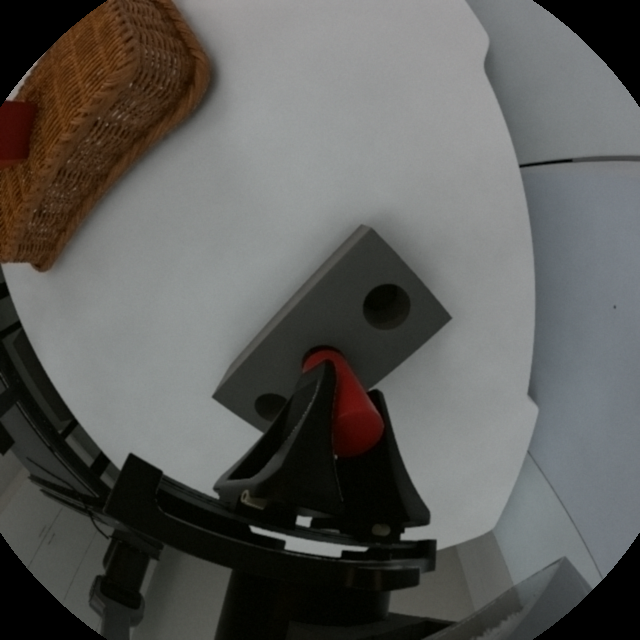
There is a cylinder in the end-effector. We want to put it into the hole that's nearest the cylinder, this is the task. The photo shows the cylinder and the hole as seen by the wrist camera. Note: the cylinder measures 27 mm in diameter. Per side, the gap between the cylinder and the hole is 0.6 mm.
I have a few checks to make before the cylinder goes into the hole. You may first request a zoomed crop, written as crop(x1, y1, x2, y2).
crop(260, 300, 430, 470)
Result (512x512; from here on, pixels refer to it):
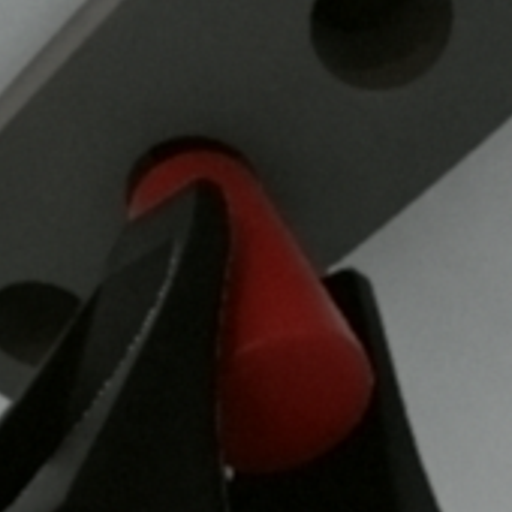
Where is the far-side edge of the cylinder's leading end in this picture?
[194, 267]
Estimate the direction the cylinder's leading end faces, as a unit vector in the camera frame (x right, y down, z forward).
[-0.19, -0.30, 0.94]
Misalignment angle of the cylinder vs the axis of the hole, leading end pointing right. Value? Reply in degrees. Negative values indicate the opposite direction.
-12.8
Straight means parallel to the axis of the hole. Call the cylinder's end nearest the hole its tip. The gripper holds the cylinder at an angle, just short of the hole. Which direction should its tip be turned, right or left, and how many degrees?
Right, 12.8 degrees
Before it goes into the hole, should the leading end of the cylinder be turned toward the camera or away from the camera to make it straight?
toward
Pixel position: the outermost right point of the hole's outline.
[261, 197]
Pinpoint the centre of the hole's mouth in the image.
[193, 195]
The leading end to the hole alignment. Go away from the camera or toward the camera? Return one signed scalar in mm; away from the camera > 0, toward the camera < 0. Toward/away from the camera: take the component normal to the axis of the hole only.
-0.2
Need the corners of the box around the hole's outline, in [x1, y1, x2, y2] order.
[125, 135, 261, 250]
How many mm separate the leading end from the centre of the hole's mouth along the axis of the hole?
5.5 mm
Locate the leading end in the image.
[194, 211]
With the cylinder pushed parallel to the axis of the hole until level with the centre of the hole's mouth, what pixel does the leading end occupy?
[195, 196]
